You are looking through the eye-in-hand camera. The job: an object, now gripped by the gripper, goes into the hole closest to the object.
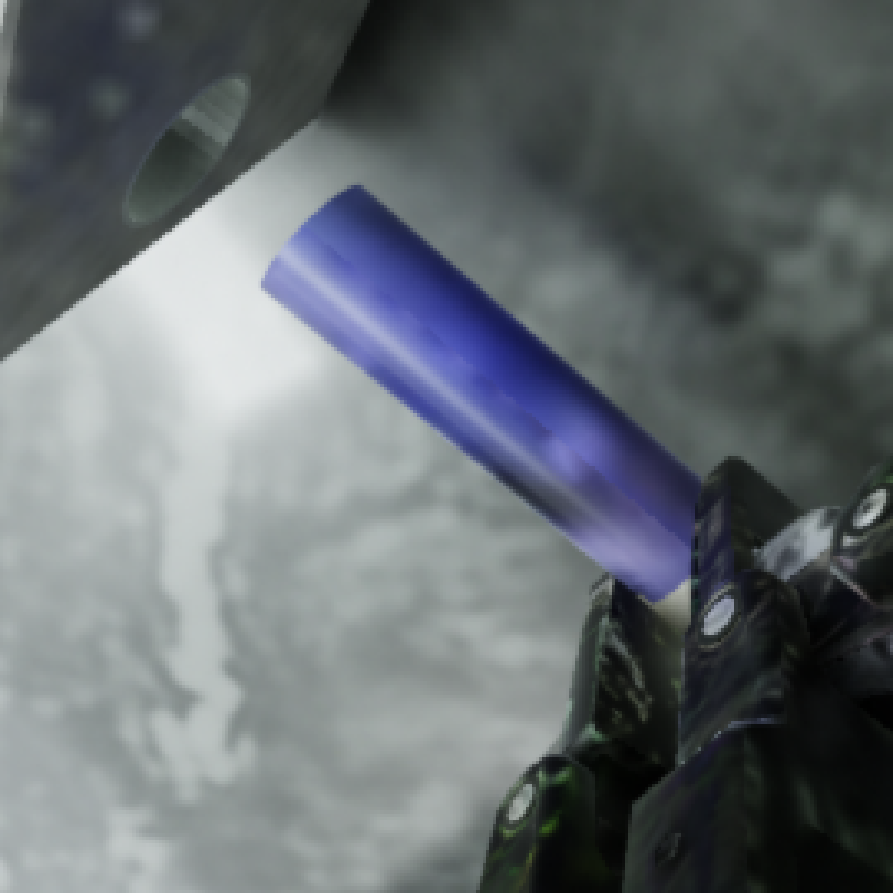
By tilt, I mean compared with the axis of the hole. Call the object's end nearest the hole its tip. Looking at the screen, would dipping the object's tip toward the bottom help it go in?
Yes
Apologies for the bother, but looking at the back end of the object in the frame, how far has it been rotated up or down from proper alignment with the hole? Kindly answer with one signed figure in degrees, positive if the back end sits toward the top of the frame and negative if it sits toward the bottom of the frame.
-3.9°
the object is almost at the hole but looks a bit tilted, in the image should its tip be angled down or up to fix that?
its tip should be angled down.
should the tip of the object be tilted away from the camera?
no
